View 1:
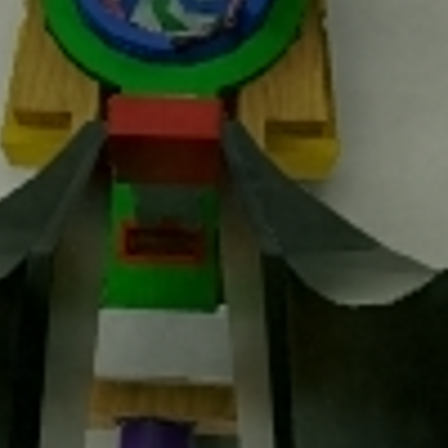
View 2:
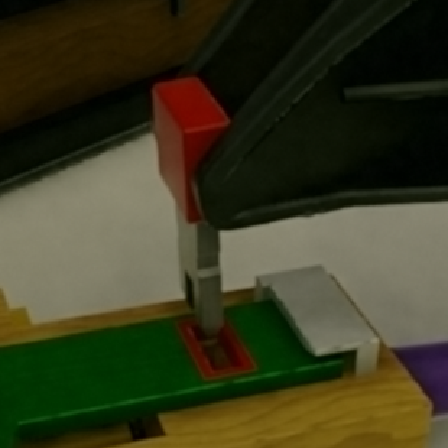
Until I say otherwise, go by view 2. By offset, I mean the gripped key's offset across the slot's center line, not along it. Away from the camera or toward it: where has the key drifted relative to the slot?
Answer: Away from it

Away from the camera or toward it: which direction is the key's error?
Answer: Away from the camera.

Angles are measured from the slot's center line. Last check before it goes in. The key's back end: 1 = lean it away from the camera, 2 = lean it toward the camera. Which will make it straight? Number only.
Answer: 1

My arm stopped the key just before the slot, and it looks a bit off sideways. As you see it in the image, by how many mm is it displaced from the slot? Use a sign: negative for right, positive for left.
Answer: +2.8 mm

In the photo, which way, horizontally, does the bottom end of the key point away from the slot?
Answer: Right

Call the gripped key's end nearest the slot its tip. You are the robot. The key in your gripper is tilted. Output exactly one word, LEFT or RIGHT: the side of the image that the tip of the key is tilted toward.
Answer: RIGHT
